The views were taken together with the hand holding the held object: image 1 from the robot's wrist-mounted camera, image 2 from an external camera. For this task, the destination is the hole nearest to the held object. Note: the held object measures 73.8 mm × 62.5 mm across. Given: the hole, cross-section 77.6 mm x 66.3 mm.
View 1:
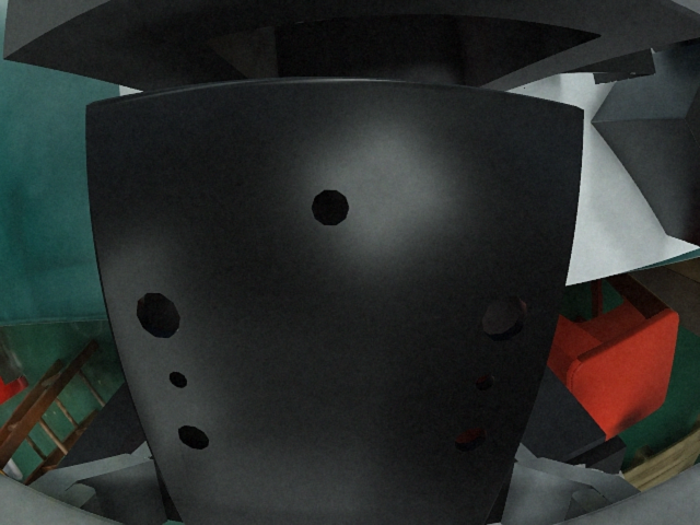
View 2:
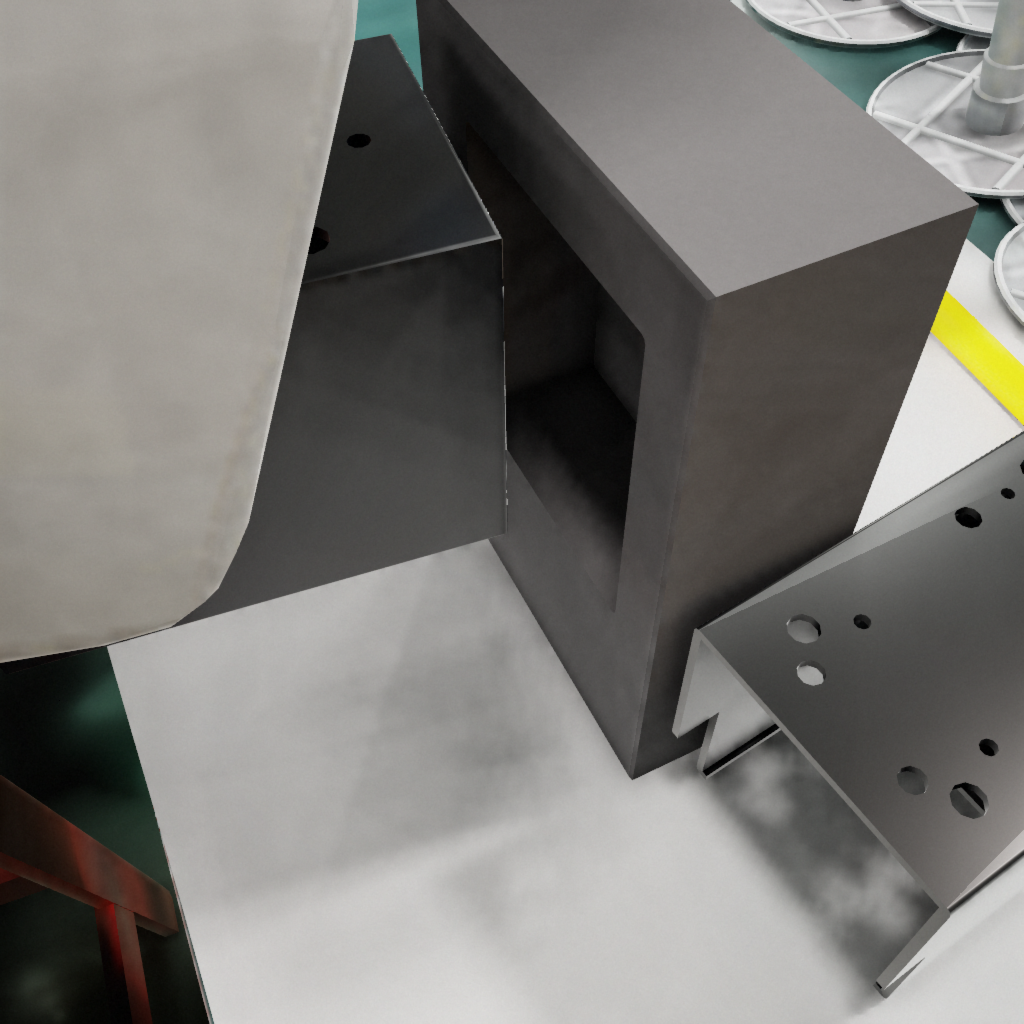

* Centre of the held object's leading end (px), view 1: [335, 115]
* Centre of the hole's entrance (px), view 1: [391, 71]
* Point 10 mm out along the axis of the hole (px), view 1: [395, 109]
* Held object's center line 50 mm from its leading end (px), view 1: [333, 339]
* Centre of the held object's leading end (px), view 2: [454, 295]
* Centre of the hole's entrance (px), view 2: [544, 380]
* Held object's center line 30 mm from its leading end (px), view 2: [299, 332]
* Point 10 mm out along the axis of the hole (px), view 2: [498, 397]
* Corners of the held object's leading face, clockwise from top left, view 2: [392, 30], [505, 237], [509, 535], [422, 332]
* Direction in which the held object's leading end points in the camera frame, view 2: [0.94, -0.26, 0.20]
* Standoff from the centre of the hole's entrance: 12 mm
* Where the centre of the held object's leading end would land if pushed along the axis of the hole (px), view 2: [510, 277]
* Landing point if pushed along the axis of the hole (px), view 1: [329, 60]
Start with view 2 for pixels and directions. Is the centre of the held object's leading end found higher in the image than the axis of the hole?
Yes
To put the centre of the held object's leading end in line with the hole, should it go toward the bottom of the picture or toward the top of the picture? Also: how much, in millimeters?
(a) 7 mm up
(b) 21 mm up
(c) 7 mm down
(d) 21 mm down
d
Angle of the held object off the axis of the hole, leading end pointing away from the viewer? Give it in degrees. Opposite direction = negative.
-5
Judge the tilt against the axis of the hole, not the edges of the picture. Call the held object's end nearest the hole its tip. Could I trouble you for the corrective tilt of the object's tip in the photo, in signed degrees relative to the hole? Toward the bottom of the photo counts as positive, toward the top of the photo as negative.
-5°
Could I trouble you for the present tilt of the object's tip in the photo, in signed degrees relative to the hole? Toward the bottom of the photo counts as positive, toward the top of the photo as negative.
+5°
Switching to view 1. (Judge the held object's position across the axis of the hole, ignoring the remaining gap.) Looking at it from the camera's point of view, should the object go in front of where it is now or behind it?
behind
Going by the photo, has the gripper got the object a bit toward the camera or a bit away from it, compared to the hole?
A bit toward the camera, 16 mm.
